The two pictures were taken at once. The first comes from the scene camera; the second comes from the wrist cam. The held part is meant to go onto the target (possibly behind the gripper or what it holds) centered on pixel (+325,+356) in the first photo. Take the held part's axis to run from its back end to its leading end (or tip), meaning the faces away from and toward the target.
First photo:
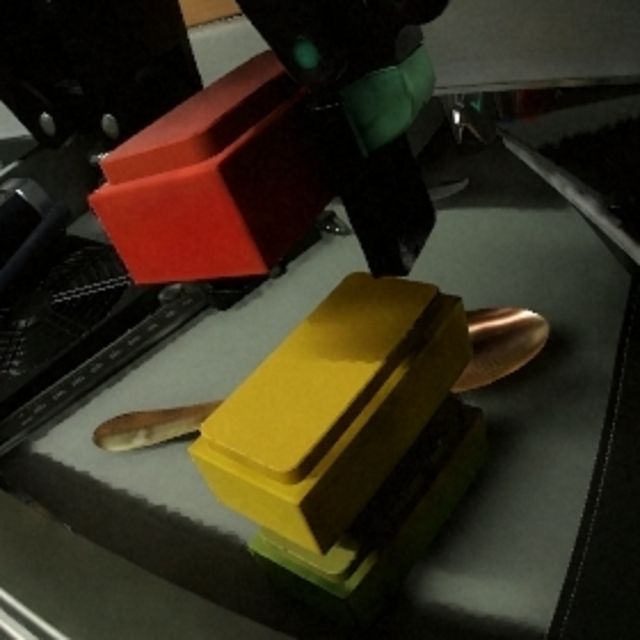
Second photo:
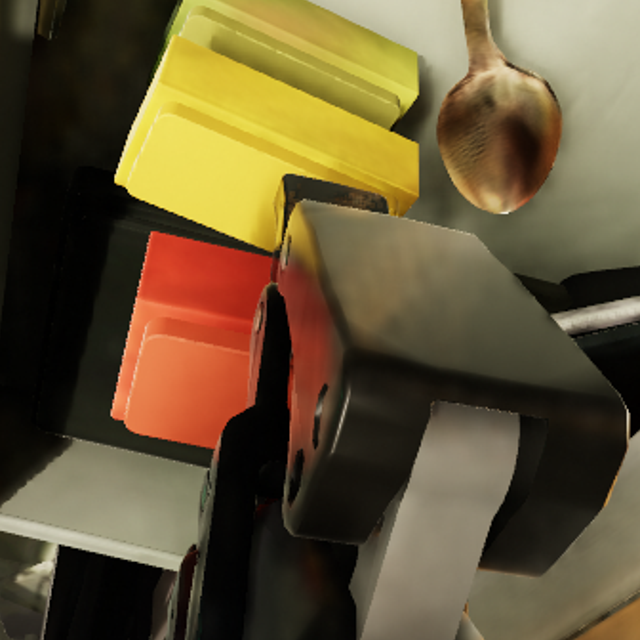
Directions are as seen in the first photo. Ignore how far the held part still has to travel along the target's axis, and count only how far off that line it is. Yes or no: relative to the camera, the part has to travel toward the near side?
Yes
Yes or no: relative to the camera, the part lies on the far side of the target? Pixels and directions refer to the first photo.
Yes
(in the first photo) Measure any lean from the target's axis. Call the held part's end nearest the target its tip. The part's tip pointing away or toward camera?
toward
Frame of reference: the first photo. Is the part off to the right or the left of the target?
It's off to the right.
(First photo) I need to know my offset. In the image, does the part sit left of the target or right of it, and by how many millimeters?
Right of it, 3.8 mm
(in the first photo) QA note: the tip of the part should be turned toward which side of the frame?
Left
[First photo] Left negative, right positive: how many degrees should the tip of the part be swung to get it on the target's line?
-5°
